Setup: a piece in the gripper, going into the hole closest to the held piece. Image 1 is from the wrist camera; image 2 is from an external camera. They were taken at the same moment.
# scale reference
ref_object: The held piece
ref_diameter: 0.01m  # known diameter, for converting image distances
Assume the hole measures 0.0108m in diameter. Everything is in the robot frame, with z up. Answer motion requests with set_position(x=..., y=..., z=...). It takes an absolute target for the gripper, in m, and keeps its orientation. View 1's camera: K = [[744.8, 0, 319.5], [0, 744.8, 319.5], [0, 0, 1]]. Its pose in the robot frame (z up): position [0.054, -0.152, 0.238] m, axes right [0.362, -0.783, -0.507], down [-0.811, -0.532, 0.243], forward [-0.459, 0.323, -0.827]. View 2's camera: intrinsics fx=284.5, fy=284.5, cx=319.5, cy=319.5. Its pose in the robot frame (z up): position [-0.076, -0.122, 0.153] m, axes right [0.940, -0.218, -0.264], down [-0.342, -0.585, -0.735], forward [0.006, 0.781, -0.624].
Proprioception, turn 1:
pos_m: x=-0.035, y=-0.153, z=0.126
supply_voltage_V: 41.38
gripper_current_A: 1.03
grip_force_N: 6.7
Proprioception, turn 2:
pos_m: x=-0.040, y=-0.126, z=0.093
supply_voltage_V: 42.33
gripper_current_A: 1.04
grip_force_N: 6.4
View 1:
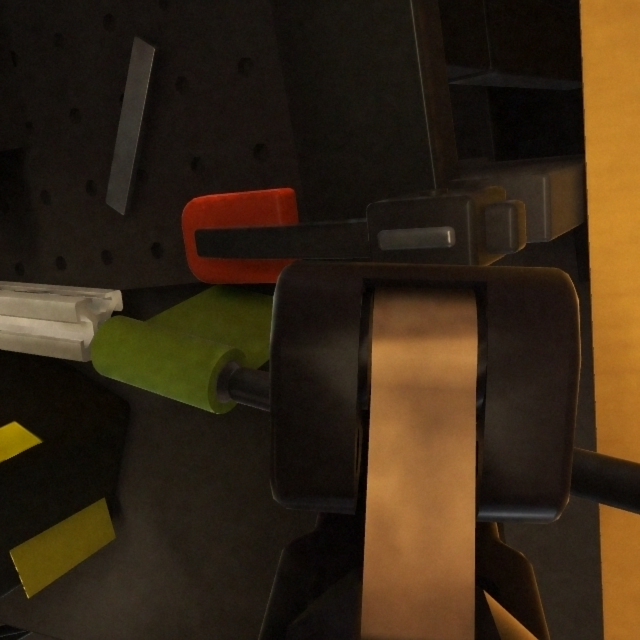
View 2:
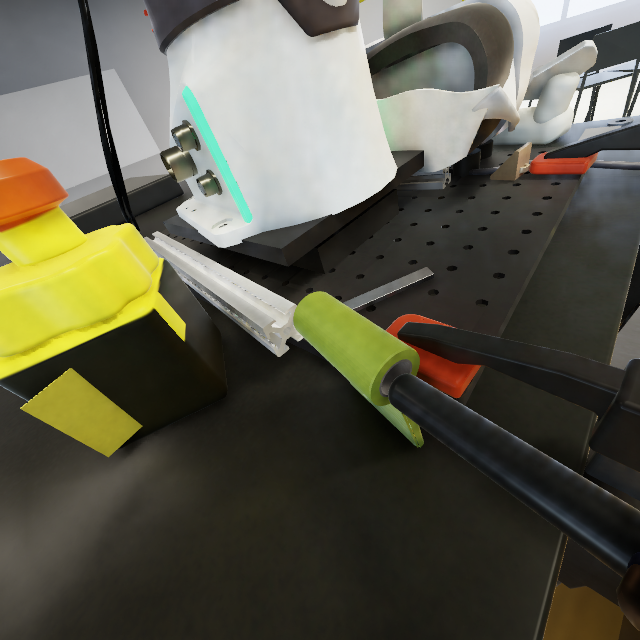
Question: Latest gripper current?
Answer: 1.04 A

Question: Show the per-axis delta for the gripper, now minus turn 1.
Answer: x=-0.005, y=0.027, z=-0.033

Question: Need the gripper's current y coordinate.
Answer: -0.126 m

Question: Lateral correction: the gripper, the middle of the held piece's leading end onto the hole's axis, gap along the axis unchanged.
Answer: set_position(x=-0.039, y=-0.126, z=0.095)
